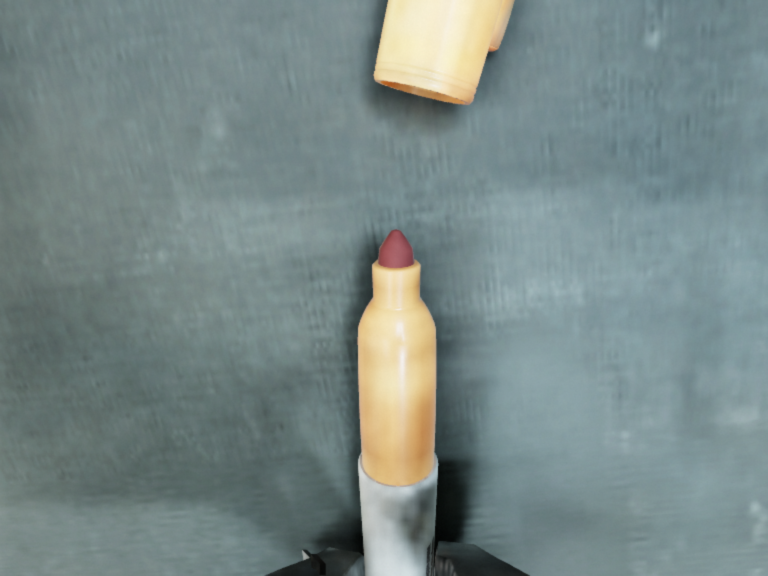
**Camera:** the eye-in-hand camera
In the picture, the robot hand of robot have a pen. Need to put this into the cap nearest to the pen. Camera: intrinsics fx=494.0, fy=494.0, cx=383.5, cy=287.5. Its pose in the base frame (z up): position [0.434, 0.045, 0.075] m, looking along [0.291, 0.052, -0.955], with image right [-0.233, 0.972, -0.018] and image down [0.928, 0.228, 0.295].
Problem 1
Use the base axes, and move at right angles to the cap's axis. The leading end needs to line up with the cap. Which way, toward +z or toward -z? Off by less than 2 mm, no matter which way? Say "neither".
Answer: -z

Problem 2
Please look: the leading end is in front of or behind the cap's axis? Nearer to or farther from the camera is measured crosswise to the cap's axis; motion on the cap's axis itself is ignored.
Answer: in front

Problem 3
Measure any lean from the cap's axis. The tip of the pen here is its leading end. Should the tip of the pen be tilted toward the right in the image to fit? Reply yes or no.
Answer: yes

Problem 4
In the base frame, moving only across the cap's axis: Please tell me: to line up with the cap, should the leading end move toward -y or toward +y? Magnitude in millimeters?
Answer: -y, 1 mm

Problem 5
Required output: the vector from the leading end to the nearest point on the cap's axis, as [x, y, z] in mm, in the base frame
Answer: [0.0, -0.7, -4.8]

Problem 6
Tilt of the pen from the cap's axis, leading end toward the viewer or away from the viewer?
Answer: toward

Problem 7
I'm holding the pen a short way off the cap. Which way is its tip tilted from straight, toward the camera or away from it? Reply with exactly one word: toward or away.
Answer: toward

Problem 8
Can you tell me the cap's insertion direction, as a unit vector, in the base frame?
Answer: [-1.00, 0.00, 0.01]

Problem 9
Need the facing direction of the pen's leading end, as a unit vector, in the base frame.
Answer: [-0.97, -0.25, 0.06]
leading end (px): (395, 229)
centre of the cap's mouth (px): (422, 92)
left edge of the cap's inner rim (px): (379, 81)
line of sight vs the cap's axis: 85°
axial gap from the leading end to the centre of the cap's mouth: 17 mm
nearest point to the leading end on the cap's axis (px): (390, 221)
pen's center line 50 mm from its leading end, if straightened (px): (320, 529)
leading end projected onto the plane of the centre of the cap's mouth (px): (430, 91)
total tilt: 15°
